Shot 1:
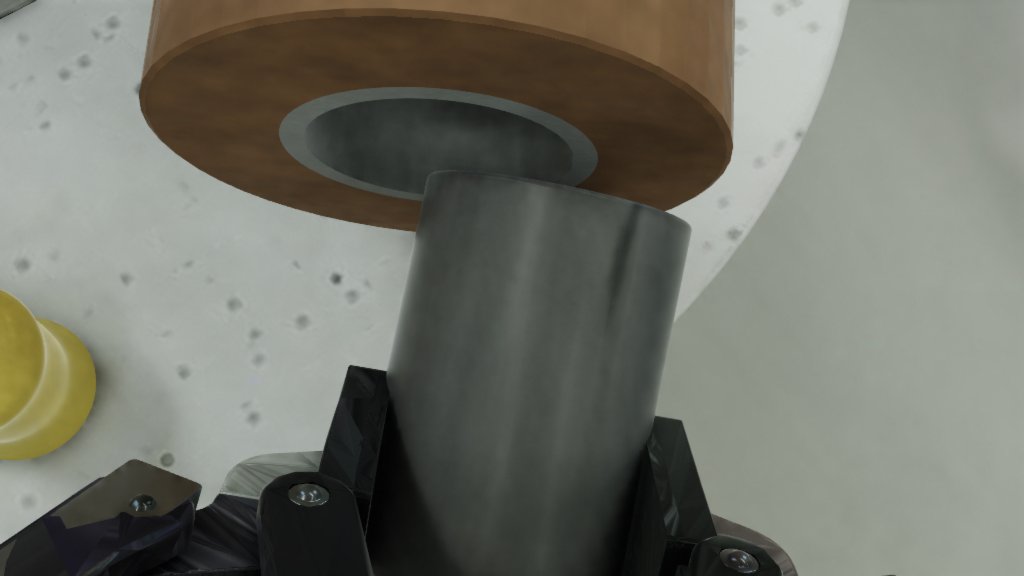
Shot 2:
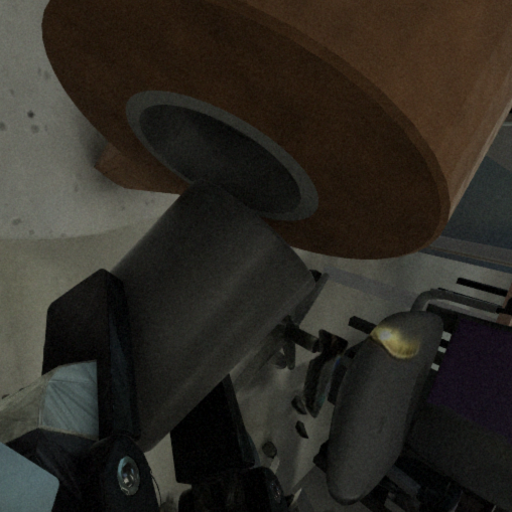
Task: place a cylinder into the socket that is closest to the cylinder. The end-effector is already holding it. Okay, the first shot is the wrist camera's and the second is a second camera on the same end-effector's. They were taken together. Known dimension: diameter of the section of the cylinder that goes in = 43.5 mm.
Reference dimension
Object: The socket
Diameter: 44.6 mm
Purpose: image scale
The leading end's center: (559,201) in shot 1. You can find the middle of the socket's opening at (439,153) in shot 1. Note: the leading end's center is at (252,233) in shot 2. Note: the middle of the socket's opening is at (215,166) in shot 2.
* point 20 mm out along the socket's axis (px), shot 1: (429,269)
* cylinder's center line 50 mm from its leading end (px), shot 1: (498,504)
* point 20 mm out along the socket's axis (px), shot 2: (176,234)
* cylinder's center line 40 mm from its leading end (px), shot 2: (153,334)
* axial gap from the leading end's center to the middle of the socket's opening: 7.7 mm
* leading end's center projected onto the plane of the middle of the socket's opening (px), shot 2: (265,209)
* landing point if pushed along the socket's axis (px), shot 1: (562,156)
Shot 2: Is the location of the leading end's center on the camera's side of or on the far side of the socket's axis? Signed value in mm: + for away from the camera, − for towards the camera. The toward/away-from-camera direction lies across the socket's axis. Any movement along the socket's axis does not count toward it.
11.2
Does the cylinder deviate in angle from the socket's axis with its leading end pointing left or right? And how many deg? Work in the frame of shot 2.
right, 13.9°
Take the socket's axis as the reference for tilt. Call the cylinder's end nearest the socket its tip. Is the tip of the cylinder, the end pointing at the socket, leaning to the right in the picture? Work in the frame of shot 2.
Yes
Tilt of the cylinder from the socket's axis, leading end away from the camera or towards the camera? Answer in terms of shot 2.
towards
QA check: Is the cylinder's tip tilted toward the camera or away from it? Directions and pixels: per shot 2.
The tip is tilted 4.5° toward the camera.
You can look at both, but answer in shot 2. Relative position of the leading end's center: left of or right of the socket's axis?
right
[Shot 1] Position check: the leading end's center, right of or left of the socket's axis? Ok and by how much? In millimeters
right, 20.2 mm
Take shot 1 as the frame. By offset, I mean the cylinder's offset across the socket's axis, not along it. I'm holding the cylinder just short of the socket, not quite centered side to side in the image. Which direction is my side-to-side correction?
Leftward.
